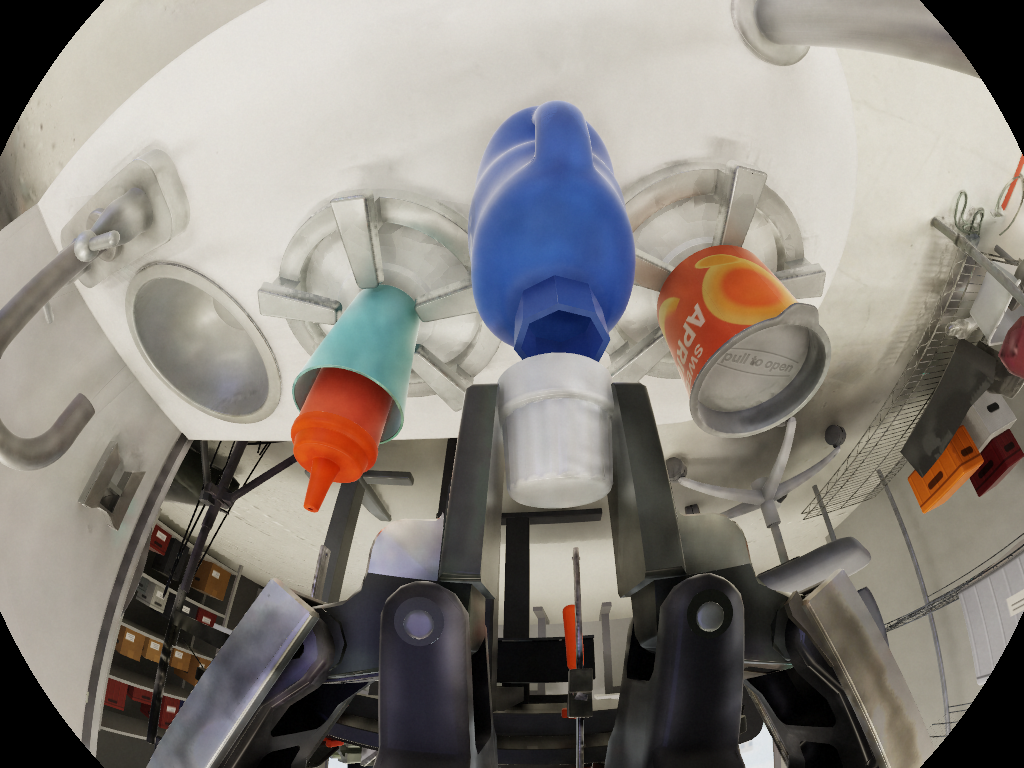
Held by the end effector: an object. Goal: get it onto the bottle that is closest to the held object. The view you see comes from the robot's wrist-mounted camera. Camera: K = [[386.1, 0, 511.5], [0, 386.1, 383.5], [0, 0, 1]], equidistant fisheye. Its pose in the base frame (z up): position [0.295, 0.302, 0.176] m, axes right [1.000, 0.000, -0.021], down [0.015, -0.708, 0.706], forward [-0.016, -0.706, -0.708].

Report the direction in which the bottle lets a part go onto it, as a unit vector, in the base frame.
[0.00, 0.00, -1.00]
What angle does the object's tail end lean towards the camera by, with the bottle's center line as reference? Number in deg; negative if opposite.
-9.9
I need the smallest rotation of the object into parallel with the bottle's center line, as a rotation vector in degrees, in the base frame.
[-10, 0, 0]
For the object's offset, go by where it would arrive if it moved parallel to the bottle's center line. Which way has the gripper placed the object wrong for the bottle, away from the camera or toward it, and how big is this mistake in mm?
Away from the camera, 8.6 mm.
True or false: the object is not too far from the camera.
False
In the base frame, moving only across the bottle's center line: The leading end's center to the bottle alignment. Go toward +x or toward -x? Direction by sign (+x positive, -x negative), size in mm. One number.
1.2
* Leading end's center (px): (554, 388)
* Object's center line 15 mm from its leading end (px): (557, 453)
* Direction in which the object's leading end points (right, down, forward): [0.01, -0.82, 0.57]
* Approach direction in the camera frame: [0.02, -0.71, 0.71]
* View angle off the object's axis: 55.7 deg
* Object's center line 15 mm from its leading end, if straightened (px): (558, 446)
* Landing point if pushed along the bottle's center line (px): (553, 376)
